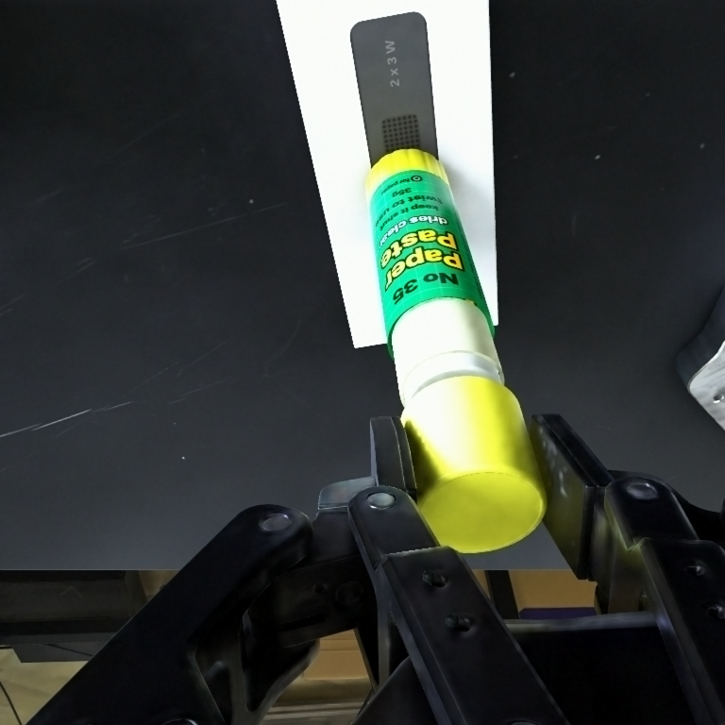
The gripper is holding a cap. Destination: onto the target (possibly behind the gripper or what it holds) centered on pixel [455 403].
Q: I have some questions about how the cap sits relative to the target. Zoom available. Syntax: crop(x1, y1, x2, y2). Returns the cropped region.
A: crop(320, 310, 560, 550)
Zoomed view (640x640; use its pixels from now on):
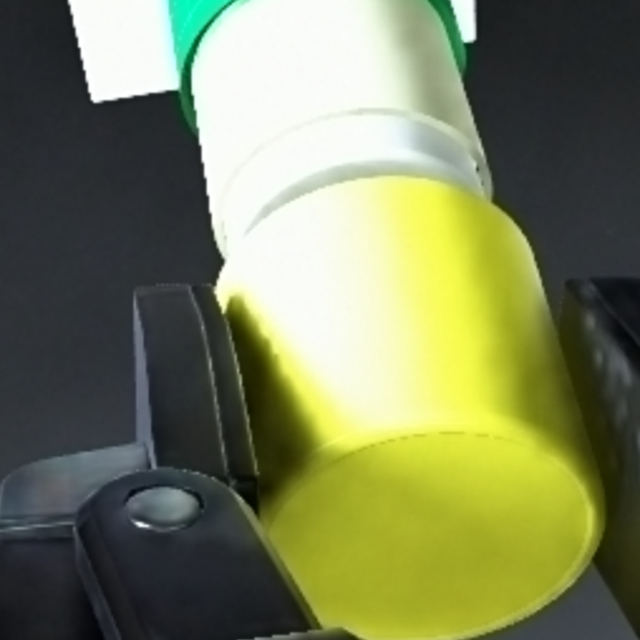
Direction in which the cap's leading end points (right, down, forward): [-0.04, -0.63, 0.77]

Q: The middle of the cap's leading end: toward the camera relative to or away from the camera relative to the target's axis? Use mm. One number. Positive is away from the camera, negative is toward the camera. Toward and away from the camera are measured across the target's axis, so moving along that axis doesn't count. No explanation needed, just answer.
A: 3.0

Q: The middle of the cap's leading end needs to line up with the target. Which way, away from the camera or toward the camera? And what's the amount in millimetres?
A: Toward, 3.0 mm
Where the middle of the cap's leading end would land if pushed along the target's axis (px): (367,269)
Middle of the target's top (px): (361,248)
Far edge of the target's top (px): (380,331)
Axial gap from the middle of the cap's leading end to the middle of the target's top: 3.7 mm

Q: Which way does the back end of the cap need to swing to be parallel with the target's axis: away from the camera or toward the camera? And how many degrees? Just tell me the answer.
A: Away, 4 deg

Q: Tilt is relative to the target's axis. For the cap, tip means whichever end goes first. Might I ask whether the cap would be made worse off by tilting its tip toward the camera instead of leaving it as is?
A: No
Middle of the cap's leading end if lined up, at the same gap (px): (367,277)
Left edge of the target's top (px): (231,276)
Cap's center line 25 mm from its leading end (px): (418,505)
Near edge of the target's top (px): (340,157)
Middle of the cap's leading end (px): (374,297)
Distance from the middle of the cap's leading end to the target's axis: 3.0 mm
